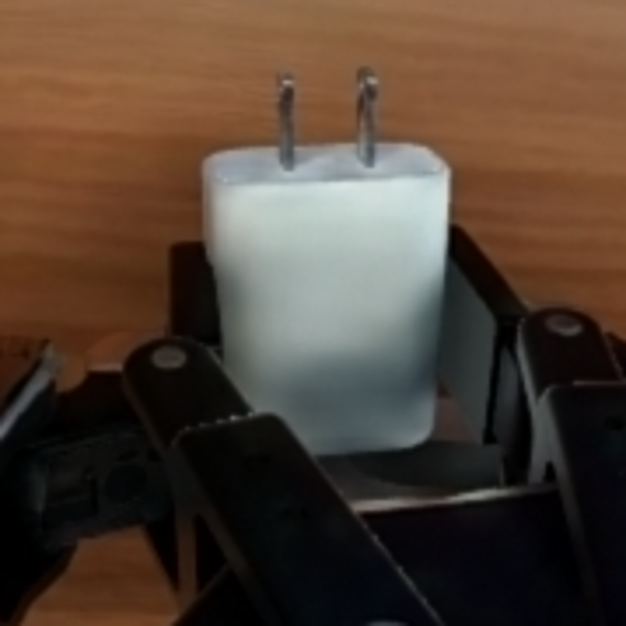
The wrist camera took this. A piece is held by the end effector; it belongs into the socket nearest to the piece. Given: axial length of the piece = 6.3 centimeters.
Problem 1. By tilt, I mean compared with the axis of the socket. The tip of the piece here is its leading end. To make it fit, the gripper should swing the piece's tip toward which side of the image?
Left
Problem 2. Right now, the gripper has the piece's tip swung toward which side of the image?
Right
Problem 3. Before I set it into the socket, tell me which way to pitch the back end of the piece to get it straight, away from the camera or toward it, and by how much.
Away from the camera by 12.8°
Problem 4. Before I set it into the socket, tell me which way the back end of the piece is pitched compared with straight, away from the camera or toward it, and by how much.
Toward the camera by 12.8°
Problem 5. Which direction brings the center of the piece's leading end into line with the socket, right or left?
right
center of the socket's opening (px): (453, 463)
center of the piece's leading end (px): (322, 422)
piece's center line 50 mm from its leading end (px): (324, 145)
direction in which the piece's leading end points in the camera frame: [0.04, 0.94, 0.33]
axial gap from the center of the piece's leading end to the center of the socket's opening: 4 mm
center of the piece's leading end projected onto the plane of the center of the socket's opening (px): (318, 445)
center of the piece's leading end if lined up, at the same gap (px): (458, 440)
